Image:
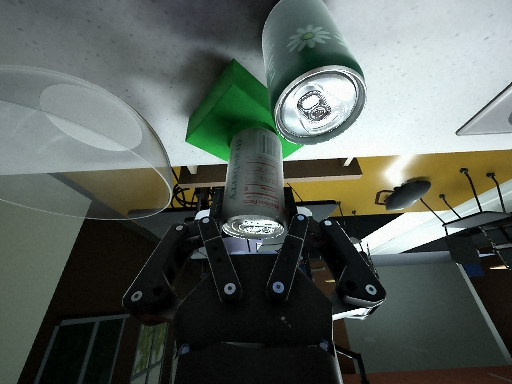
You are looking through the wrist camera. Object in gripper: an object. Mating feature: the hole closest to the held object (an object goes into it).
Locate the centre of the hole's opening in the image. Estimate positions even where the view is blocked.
(251, 140)
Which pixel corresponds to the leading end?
(256, 142)
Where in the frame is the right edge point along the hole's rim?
(277, 139)
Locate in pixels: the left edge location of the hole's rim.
(226, 142)
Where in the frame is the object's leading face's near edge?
(255, 125)
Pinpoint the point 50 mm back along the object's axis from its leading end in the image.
(254, 178)
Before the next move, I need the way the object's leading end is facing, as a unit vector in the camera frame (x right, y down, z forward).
[0.03, -0.86, 0.51]
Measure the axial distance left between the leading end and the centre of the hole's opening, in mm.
4 mm
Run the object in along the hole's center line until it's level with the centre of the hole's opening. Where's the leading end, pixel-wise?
(256, 140)
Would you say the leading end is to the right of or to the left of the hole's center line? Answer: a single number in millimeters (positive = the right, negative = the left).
5
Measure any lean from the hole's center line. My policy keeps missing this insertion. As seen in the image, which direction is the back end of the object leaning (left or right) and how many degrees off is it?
Left, 4 degrees
